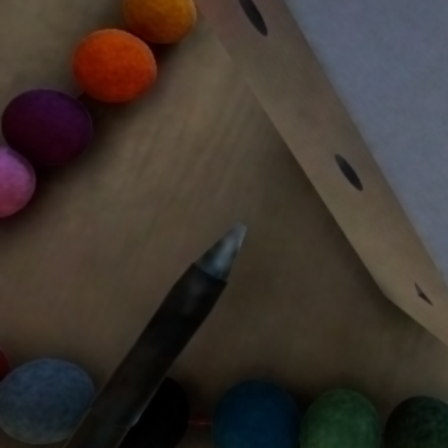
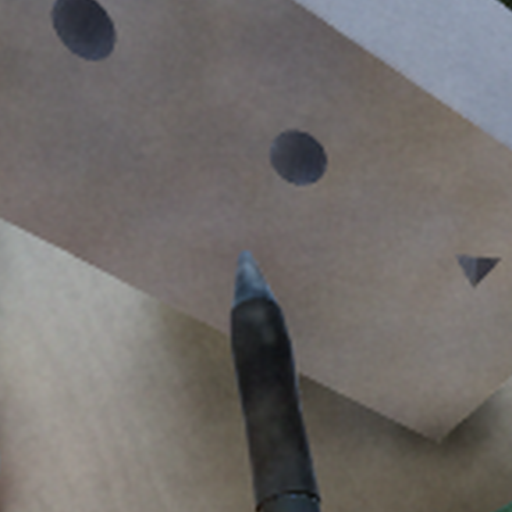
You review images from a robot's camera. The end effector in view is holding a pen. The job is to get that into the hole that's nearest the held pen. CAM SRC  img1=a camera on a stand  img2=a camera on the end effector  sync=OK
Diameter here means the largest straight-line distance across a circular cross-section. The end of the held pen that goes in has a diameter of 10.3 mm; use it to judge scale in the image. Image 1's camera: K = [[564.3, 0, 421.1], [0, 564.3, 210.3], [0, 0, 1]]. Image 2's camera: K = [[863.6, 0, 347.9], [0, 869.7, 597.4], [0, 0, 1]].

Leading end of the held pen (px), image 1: (242, 224)
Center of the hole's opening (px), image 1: (348, 172)
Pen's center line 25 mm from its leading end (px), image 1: (180, 317)
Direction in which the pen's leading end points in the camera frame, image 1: [0.53, -0.84, 0.13]
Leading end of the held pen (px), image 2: (244, 254)
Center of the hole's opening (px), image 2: (298, 158)
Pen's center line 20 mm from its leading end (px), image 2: (262, 349)
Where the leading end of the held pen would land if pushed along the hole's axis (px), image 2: (275, 156)
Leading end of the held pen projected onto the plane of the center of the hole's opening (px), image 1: (337, 158)
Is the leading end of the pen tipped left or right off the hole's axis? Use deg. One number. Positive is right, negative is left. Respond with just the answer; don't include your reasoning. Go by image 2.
-21.8
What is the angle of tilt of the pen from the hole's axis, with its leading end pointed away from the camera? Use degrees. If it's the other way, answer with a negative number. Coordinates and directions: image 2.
-2.0
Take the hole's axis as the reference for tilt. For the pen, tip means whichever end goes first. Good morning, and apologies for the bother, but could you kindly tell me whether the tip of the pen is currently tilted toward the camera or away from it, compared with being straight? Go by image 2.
Toward
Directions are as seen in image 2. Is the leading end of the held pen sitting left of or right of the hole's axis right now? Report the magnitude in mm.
4 mm left
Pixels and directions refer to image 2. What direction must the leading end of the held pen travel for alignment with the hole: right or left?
Right
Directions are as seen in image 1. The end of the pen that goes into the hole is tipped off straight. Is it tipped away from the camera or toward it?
toward
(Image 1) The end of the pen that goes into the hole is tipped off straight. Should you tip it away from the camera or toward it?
away
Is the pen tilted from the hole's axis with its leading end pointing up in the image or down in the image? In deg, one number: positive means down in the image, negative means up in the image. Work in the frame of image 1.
-21.2
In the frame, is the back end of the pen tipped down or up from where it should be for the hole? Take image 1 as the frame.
down
